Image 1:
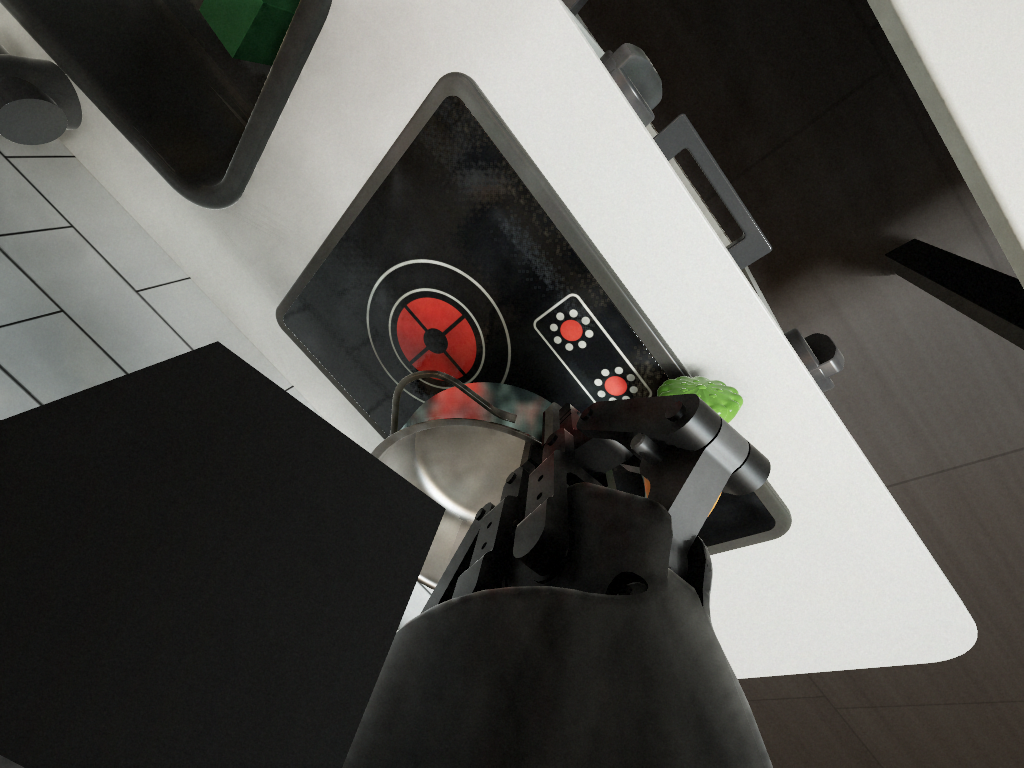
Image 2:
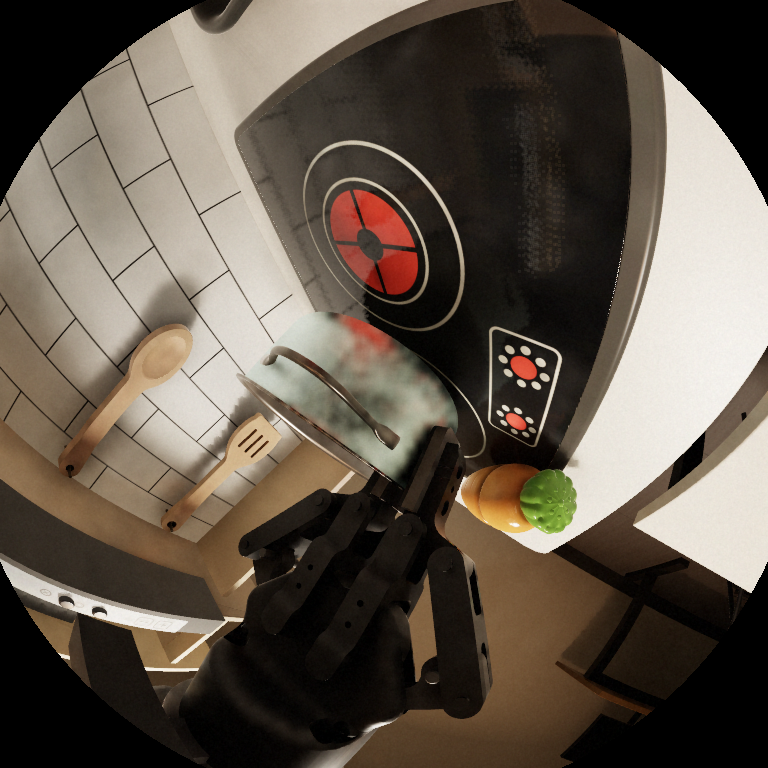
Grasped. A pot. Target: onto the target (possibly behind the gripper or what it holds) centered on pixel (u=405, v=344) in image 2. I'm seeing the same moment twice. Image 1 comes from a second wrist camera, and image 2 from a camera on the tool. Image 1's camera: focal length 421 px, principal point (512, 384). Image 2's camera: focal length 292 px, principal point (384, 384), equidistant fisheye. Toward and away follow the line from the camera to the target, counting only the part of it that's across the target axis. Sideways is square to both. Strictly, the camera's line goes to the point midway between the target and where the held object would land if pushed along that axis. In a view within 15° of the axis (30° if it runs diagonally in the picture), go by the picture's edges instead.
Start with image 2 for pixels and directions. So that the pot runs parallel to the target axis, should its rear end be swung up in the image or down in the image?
Up
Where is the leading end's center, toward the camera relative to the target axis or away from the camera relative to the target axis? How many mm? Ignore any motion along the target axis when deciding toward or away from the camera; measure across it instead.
Away, 23.2 mm
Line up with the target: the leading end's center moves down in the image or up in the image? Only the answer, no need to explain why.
Up
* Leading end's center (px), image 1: (497, 458)
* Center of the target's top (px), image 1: (503, 412)
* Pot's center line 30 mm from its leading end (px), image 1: (486, 494)
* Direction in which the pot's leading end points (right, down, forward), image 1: [0.17, -0.47, 0.87]
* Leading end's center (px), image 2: (378, 374)
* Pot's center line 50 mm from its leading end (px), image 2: (327, 446)
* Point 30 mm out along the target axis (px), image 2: (365, 382)
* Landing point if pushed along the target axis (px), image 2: (394, 359)
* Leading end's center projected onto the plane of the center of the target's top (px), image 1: (506, 444)
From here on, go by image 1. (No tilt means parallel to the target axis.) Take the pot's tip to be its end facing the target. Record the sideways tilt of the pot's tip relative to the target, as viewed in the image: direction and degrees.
Left, 9°
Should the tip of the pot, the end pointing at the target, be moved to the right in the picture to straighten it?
Yes
